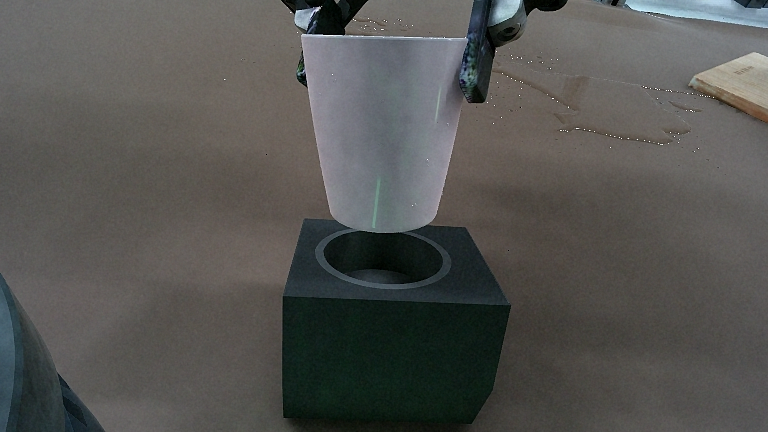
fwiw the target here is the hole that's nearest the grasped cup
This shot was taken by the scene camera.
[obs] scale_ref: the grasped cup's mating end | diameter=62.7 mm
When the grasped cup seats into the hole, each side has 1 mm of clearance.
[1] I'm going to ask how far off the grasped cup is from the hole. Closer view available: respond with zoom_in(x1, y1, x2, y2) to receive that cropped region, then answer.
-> zoom_in(220, 0, 630, 410)
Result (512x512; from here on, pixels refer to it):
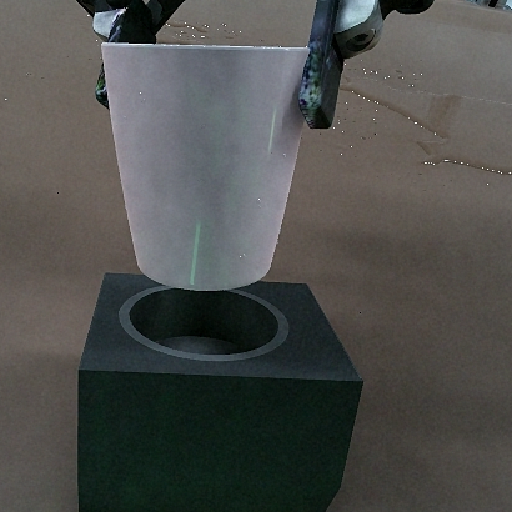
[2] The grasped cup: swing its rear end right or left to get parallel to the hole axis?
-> right
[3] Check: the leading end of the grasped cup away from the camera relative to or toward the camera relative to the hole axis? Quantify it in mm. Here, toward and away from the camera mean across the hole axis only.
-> toward, 4 mm
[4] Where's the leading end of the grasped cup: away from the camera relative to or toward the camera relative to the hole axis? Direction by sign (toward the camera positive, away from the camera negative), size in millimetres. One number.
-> 4
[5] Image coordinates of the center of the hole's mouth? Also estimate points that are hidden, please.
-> (203, 317)
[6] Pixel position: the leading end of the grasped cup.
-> (203, 266)
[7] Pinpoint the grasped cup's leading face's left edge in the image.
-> (139, 264)
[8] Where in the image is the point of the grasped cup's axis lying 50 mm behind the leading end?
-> (206, 143)
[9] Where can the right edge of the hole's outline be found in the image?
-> (278, 324)
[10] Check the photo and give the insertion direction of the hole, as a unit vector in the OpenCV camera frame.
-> [-0.08, 0.93, 0.36]
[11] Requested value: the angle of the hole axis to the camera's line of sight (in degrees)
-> 64°
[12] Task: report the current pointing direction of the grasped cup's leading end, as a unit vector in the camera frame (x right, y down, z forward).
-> [-0.02, 0.93, 0.37]
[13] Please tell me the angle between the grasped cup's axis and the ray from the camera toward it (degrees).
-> 69°
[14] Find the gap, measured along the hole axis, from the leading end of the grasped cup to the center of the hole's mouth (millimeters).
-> 25 mm
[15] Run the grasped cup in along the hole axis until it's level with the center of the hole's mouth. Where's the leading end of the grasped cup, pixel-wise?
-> (198, 320)
